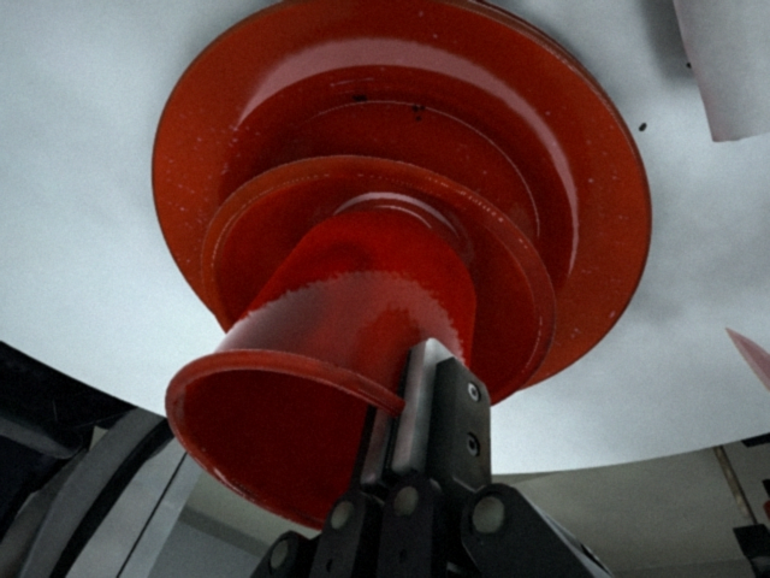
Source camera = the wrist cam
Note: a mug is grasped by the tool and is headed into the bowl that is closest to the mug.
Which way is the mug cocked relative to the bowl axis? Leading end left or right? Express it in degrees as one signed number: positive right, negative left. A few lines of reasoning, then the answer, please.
Leading end at (381, 291)
50 mm back along its center line: (344, 383)
If it were straight, that would be at (353, 389)
The difference has a component of 10.3 px left
At about 2.93 px/mm, that's 10.3 / 2.93 = 3.5 mm
Its rear end leans asin(3.5 / 50) = 4° that way, so its leading end points right
Answer: 4

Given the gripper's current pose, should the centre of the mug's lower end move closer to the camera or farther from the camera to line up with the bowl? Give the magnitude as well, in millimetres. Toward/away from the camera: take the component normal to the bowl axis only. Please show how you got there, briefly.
Leading end at (381, 291), bowl at (367, 322)
Gap along the axis ≈ 5.1 mm
Pushed straight in, it lands at (384, 284)
Its miss has a component of 41.8 px closer to the camera
Scale that way ≈ 1.55 px/mm
Offset = 41.8 / 1.55 = 27.0 mm
Answer: farther, 27.0 mm

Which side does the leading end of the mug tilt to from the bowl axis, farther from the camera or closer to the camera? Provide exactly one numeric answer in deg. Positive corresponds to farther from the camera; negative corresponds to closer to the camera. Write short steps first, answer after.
Leading end at (381, 291)
50 mm back along its center line: (344, 383)
If it were straight, that would be at (353, 389)
The difference has a component of 2.0 px closer to the camera
At about 1.67 px/mm, that's 2.0 / 1.67 = 1.2 mm
Its rear end leans asin(1.2 / 50) = 1° that way, so its leading end points farther from the camera
Answer: 1

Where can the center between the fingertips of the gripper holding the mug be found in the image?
(431, 363)

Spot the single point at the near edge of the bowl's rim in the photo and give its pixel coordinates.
(407, 185)

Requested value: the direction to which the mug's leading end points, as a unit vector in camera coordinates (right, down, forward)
[0.25, -0.62, 0.74]

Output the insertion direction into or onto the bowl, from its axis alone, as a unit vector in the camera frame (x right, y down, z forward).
[0.19, -0.66, 0.73]

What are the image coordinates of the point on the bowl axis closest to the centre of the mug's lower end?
(364, 330)
